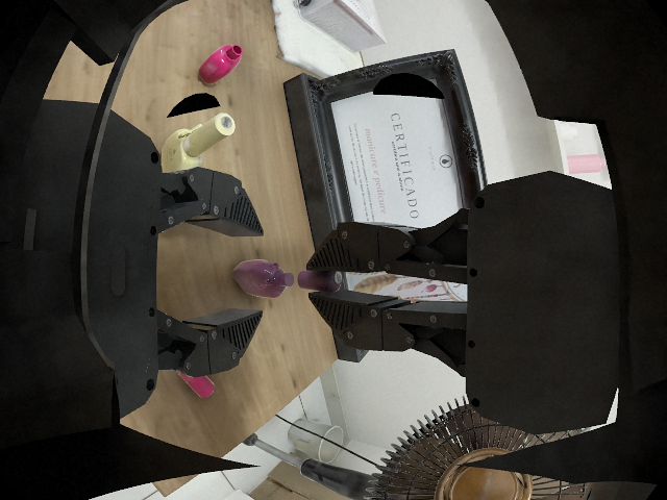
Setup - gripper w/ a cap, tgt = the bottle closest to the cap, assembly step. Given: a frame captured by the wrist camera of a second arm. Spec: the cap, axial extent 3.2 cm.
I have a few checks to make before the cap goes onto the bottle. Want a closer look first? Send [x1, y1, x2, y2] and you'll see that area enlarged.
[260, 220, 370, 330]
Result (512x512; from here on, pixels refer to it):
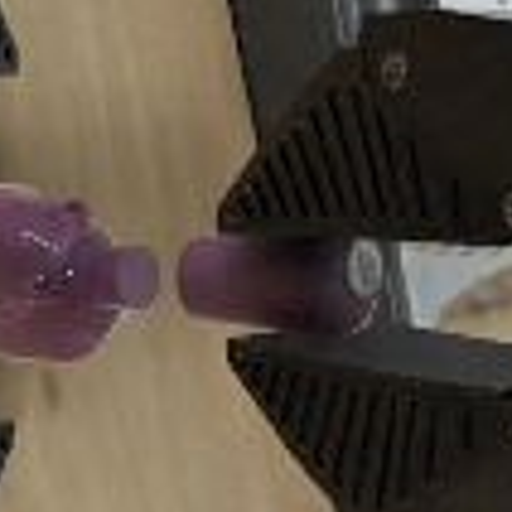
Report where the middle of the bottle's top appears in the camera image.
(139, 277)
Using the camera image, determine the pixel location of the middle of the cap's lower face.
(205, 277)
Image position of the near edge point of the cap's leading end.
(172, 276)
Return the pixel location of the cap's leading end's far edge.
(235, 277)
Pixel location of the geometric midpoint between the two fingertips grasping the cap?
(297, 278)
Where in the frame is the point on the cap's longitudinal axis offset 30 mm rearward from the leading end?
(343, 281)
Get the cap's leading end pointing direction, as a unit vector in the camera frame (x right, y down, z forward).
[-0.79, 0.05, 0.62]
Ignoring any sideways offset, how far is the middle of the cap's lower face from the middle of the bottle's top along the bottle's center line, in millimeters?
15 mm
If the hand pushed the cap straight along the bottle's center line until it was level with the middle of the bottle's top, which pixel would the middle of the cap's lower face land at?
(140, 276)
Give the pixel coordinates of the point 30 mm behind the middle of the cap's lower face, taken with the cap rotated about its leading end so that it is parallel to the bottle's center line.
(351, 277)
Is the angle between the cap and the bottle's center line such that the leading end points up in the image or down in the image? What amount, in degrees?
up, 1 degree
